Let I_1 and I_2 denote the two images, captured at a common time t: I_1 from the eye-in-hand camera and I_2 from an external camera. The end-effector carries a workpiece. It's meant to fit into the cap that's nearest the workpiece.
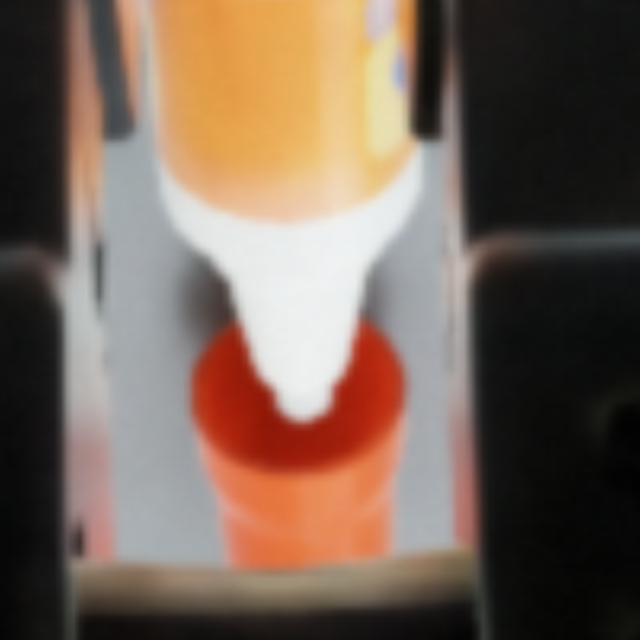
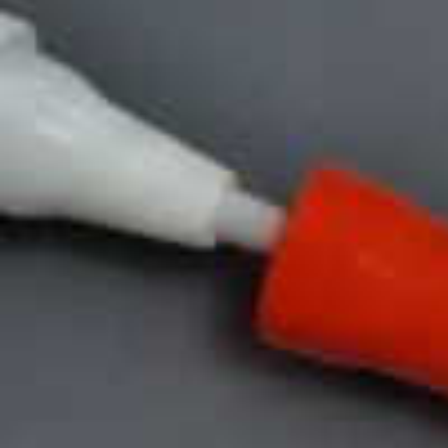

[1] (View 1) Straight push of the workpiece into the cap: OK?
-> Yes. It's lined up and straight, so slide it straight in.

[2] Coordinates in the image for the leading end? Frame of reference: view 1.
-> (304, 404)

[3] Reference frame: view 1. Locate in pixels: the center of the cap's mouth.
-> (298, 388)

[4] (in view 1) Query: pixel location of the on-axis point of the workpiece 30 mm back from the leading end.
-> (287, 105)

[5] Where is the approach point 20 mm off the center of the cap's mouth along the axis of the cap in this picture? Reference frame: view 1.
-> (285, 194)

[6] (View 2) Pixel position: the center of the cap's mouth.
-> (294, 251)

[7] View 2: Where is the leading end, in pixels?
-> (286, 236)

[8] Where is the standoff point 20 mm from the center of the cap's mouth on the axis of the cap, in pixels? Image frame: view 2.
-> (44, 156)

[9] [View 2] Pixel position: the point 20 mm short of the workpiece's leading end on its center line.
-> (35, 139)

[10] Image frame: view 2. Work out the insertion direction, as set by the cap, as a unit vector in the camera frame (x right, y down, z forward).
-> [0.93, 0.35, 0.06]

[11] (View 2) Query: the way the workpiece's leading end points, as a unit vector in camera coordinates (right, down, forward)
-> [0.93, 0.36, 0.06]

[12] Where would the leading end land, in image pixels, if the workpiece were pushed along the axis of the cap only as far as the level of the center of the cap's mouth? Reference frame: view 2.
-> (294, 239)

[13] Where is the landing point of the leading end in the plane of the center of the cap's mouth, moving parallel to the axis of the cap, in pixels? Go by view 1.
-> (304, 410)

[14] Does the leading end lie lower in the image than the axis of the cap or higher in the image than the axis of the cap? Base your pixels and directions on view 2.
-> higher

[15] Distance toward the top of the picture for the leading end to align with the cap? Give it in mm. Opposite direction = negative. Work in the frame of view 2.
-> -0.8
